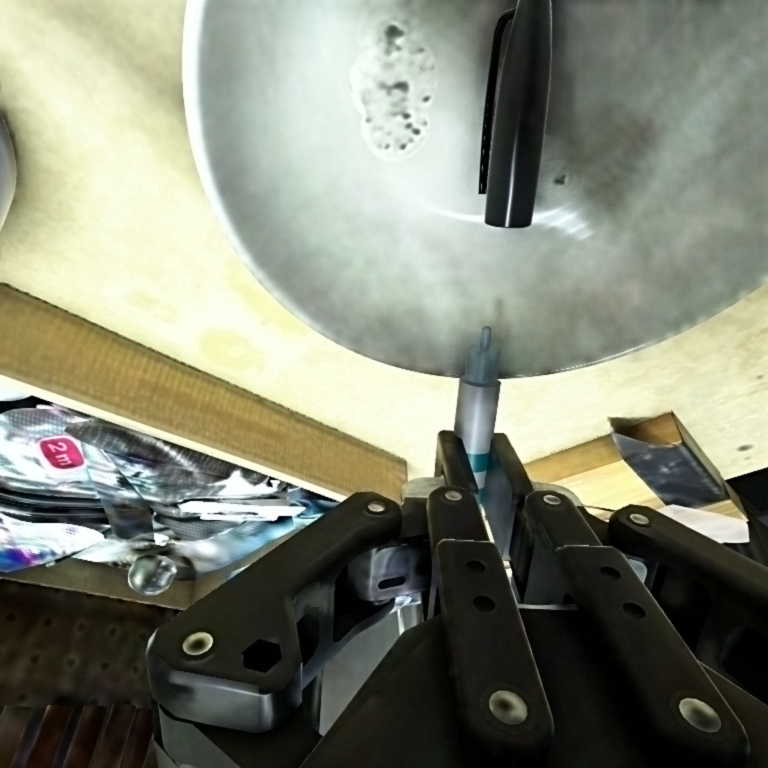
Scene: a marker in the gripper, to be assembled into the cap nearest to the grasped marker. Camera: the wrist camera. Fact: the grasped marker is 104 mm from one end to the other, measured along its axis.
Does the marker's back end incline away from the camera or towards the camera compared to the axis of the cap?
towards

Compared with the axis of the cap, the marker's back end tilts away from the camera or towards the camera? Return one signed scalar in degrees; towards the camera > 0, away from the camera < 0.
9

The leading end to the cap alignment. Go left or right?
right

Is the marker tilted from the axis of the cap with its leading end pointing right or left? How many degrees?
right, 1°
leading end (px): (487, 325)
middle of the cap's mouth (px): (507, 223)
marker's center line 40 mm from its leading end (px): (471, 451)
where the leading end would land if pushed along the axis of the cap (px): (498, 224)
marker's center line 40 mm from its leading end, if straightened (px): (474, 442)
